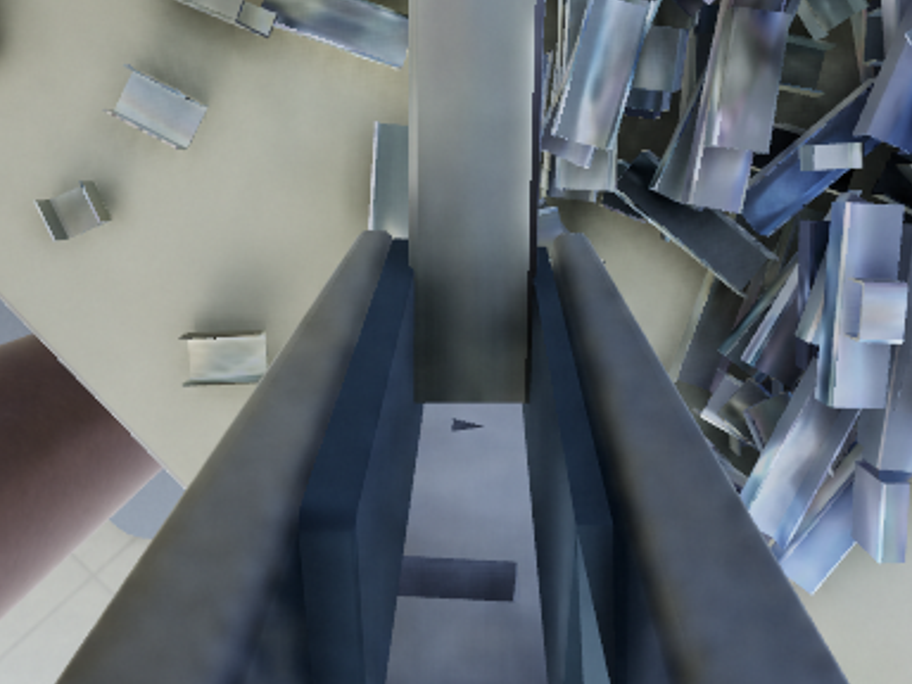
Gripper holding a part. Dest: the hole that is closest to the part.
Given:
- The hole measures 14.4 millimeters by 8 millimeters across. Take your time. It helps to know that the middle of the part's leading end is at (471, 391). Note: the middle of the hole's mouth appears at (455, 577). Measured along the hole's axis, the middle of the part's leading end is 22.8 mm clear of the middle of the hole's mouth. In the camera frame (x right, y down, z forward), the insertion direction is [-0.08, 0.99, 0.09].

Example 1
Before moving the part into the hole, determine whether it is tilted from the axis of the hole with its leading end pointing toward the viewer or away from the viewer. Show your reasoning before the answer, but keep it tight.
Leading end at (471, 391)
30 mm back along its center line: (475, 99)
If it were straight, that would be at (492, 101)
The difference has a component of 2.0 px toward the viewer
At about 1.08 px/mm, that's 2.0 / 1.08 = 1.9 mm
Its tail end leans asin(1.9 / 30) = 4° that way, so its leading end points away from the viewer
Answer: away

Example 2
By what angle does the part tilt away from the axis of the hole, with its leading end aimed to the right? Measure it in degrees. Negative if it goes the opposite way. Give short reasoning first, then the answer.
Leading end at (471, 391)
30 mm back along its center line: (475, 99)
If it were straight, that would be at (492, 101)
The difference has a component of 17.2 px to the left
At about 10.08 px/mm, that's 17.2 / 10.08 = 1.7 mm
Its tail end leans asin(1.7 / 30) = 3° that way, so its leading end points to the right
Answer: 3

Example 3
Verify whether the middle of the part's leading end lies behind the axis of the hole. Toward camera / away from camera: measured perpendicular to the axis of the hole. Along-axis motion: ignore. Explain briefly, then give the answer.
Leading end at (471, 391), hole at (455, 577)
Gap along the axis ≈ 22.8 mm
Pushed straight in, it lands at (455, 598)
Its miss has a component of 20.2 px toward the viewer
Scale that way ≈ 5.31 px/mm
Offset = 20.2 / 5.31 = 3.8 mm
Answer: no

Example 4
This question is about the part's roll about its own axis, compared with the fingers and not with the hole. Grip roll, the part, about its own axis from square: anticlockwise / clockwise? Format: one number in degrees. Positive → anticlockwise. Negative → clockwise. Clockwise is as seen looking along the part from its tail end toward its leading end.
1

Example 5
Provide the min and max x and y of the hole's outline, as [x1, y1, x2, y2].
[387, 555, 521, 602]

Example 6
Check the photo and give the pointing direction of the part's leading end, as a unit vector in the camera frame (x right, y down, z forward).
[-0.02, 0.99, 0.15]
